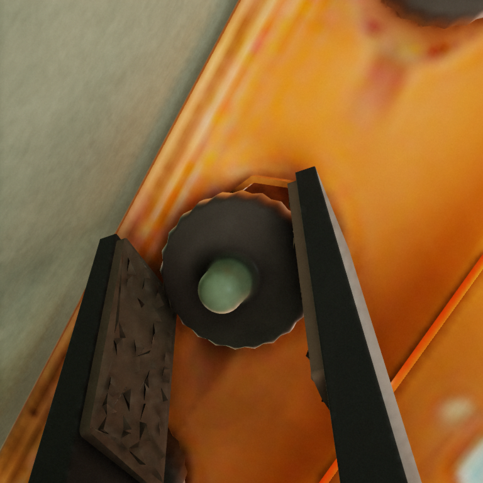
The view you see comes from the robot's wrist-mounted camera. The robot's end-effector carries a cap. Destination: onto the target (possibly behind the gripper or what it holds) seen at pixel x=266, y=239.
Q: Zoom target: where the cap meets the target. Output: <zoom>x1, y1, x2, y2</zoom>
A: <zoom>110, 140, 410, 440</zoom>
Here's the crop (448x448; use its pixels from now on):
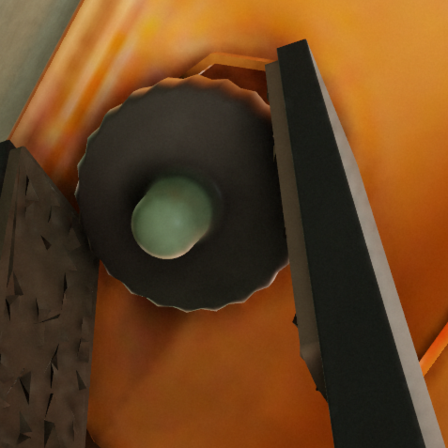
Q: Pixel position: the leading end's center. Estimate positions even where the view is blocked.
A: (198, 187)
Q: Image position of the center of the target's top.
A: (234, 147)
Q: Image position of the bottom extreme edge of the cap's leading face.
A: (199, 295)
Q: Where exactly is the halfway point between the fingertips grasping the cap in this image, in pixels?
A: (173, 161)
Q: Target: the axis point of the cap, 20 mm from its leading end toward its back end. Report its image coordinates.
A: (168, 221)
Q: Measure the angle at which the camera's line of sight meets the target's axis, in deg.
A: 11.6°
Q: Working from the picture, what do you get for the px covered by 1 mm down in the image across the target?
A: 6.2
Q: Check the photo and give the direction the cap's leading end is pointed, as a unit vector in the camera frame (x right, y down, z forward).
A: [0.21, -0.19, 0.96]
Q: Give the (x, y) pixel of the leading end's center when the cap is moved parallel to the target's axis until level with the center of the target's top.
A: (201, 183)
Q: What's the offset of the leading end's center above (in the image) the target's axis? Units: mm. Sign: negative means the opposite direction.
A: -6.0
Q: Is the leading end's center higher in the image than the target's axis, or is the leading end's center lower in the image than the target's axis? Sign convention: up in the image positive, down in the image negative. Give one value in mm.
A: -6.0
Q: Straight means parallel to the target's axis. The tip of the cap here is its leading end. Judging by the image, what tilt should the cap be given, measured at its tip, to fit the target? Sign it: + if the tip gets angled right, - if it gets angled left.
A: -2.7°
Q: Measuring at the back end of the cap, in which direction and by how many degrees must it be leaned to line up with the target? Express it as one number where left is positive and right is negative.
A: -2.7°
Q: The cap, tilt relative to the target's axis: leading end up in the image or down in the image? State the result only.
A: Up
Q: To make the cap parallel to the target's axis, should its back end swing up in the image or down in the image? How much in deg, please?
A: Up, 1.6°
